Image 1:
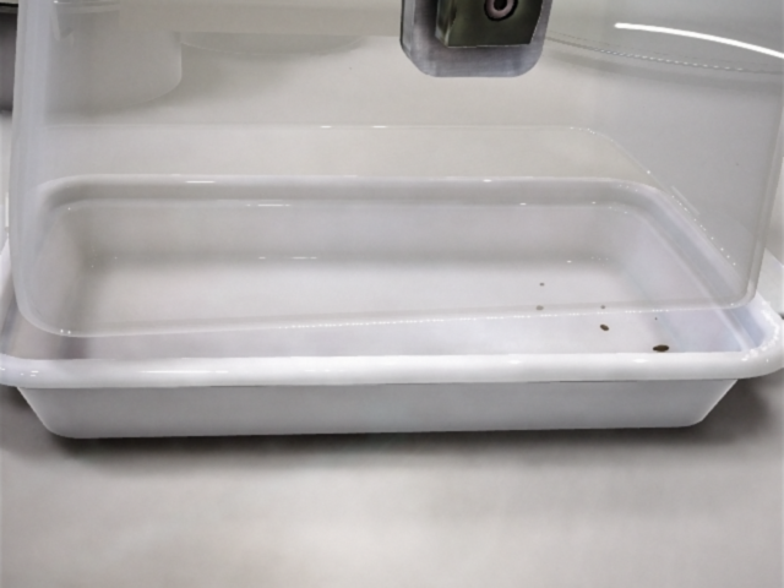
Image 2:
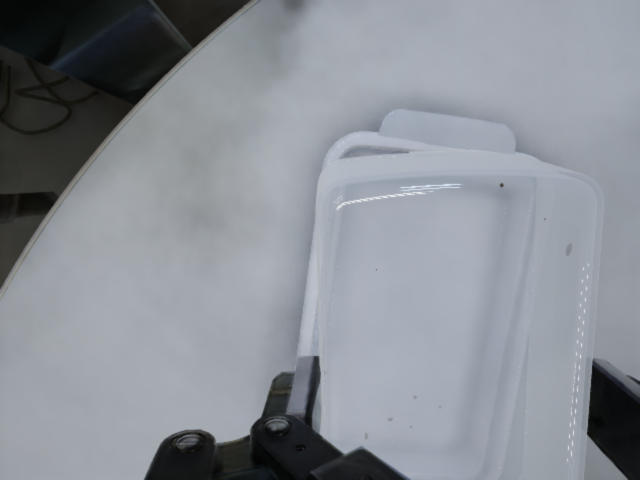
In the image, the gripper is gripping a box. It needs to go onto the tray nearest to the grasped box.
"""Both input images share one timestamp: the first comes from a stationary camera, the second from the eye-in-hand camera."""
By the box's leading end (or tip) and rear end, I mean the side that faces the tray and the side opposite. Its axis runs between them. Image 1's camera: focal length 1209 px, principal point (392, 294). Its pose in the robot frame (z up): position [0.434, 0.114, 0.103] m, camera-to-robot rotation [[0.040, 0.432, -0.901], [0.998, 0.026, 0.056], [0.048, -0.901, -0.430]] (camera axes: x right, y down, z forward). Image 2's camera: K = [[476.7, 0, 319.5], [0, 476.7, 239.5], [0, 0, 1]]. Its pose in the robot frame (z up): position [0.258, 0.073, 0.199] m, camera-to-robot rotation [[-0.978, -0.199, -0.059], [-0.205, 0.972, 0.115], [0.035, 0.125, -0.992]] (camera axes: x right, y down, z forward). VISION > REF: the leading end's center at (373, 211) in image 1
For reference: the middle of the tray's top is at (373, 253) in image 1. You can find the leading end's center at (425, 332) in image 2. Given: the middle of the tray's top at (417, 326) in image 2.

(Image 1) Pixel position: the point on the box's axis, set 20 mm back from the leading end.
(384, 124)
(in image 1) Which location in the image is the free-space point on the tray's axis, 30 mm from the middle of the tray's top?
(380, 119)
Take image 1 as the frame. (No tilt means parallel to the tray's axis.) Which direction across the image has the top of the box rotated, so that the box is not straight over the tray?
Right
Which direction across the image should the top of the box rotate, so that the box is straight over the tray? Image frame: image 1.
Left
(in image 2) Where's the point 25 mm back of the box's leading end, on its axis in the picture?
(434, 357)
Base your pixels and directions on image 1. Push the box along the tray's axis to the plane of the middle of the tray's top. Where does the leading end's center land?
(371, 252)
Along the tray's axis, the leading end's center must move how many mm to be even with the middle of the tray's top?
9.5 mm
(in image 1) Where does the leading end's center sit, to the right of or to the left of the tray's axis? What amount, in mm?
left, 0.4 mm
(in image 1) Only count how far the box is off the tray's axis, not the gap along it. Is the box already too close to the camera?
No
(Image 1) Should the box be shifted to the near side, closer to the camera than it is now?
Yes
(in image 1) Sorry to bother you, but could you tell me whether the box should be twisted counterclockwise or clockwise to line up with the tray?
Clockwise
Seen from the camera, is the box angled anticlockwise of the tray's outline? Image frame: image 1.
Yes
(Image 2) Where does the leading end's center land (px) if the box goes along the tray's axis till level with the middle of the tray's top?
(419, 325)
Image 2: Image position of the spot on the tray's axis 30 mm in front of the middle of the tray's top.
(436, 350)
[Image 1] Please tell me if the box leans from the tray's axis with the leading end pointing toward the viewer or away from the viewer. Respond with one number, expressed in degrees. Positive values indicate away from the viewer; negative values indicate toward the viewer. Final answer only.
5.7
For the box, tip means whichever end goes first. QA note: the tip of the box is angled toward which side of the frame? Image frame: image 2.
Right
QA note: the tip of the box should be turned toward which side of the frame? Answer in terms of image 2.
Left
